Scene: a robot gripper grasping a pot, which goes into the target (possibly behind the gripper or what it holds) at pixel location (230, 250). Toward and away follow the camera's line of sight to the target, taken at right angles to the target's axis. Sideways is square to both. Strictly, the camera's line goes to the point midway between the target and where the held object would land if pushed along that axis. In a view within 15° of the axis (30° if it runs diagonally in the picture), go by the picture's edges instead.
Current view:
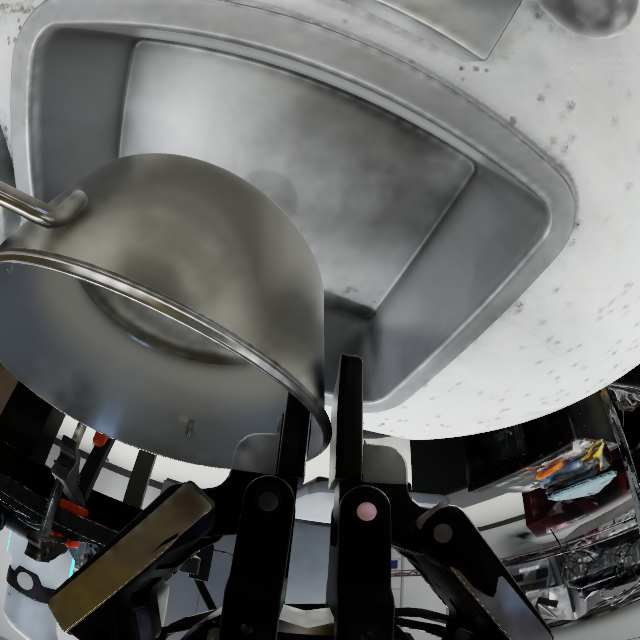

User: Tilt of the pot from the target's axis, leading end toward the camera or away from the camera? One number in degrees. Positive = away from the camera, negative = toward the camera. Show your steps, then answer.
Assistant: If it were straight, the pot would be seen about 46° from end-on
It's seen about 50° from end-on
Its back end leans 50 - 46 = 4° away from the camera, so its leading end points toward the camera
Answer: -4

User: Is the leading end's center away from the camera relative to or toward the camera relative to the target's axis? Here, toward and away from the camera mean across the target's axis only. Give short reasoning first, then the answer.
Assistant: Leading end at (185, 275), target at (230, 250)
Gap along the axis ≈ 9.3 mm
Pushed straight in, it lands at (193, 262)
Its miss has a component of 28.7 px away from the camera
Scale that way ≈ 1.76 px/mm
Offset = 28.7 / 1.76 = 16.3 mm
Answer: Away

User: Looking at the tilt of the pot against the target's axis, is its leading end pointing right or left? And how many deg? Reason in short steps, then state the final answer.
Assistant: Leading end at (185, 275)
50 mm back along its center line: (139, 378)
If it were straight, that would be at (133, 372)
The difference has a component of 7.3 px right
At about 2.93 px/mm, that's 7.3 / 2.93 = 2.5 mm
Its back end leans asin(2.5 / 50) = 3° that way, so its leading end points left
Answer: 3° left
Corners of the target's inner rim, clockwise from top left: (34, 25), (563, 214), (375, 405), (54, 296)
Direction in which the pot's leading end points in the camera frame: [0.08, -0.77, 0.64]
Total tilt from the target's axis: 5°
